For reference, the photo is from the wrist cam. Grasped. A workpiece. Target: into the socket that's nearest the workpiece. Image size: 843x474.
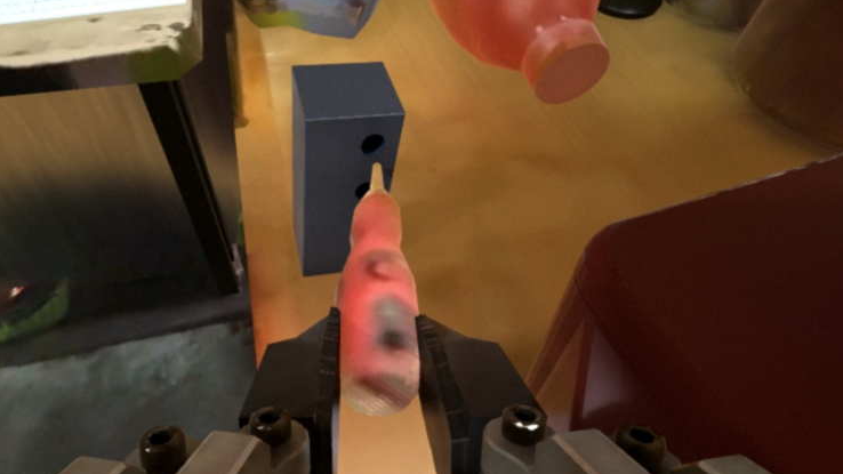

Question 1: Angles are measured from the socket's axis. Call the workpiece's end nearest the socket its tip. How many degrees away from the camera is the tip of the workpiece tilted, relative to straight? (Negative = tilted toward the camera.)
12°
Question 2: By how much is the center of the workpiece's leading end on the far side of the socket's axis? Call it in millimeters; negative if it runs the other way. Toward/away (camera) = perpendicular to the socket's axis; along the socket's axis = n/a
+7.3
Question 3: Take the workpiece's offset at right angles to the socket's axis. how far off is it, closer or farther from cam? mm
farther, 7.3 mm
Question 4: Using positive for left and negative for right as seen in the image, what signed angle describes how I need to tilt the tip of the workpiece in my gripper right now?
10°
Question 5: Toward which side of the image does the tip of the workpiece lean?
Right
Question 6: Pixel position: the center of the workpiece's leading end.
[376, 166]
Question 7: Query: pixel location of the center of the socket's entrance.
[373, 145]
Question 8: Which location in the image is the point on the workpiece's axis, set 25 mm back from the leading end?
[378, 211]
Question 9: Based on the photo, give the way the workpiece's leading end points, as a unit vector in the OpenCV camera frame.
[0.03, -0.71, 0.71]
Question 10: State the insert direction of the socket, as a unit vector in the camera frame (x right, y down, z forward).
[-0.20, -0.78, 0.59]
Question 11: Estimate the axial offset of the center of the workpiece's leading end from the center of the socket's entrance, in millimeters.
3.0
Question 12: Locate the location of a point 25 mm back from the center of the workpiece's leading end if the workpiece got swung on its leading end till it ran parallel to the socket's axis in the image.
[395, 218]
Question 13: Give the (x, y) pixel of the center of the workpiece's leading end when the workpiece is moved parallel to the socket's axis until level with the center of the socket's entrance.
[374, 161]
